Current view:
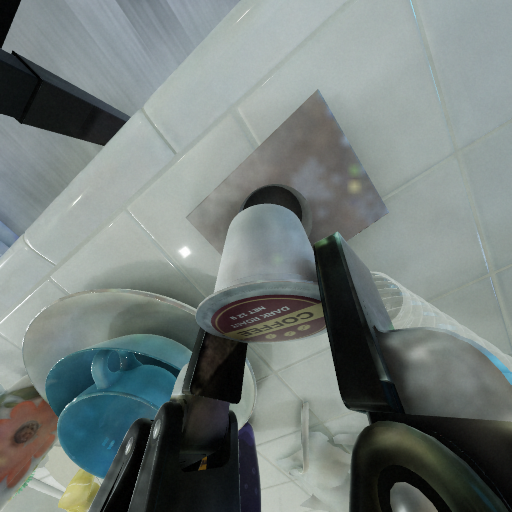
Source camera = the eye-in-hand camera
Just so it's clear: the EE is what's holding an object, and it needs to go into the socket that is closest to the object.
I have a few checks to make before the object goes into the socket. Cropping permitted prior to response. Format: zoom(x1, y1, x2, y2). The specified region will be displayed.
zoom(160, 110, 380, 330)
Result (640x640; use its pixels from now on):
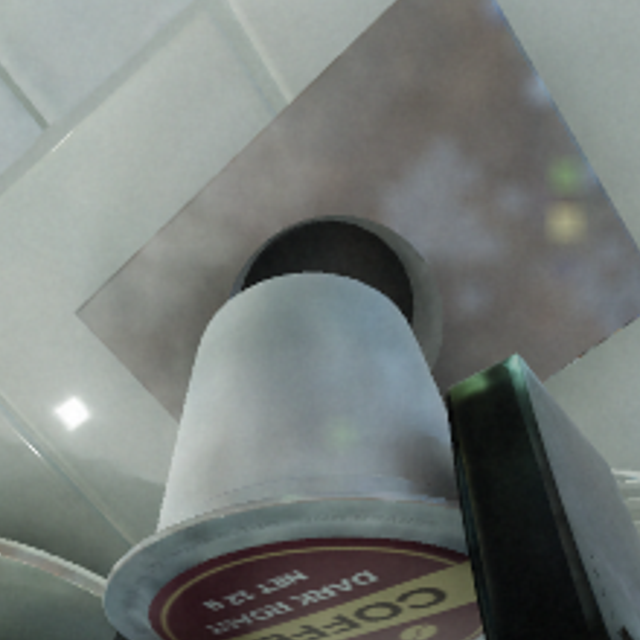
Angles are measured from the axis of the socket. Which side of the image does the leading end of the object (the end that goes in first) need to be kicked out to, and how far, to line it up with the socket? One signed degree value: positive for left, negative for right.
-3°
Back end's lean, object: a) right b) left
a
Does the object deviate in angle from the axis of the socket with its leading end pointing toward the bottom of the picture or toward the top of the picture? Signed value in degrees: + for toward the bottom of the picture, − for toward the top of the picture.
-28
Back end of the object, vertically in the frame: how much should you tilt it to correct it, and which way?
28°, up
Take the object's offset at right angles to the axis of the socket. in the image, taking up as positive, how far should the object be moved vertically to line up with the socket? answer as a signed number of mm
+3.7 mm
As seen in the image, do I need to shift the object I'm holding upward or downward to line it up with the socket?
upward
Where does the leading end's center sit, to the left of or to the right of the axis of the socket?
left
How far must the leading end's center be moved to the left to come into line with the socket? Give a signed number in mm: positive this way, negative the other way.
-5.3
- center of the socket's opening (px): (333, 332)
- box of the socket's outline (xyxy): [224, 215, 443, 433]
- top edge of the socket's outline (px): (337, 215)
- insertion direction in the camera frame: [0.03, -0.34, 0.94]
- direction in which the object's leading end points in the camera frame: [-0.02, -0.75, 0.66]
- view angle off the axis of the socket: 11°
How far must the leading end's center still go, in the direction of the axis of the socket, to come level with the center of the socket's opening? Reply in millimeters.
Hard to tell when looking along the axis: probably 0 to 11 mm. A side view would settle it.
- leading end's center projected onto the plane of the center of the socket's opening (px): (304, 352)
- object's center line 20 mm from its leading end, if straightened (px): (307, 394)
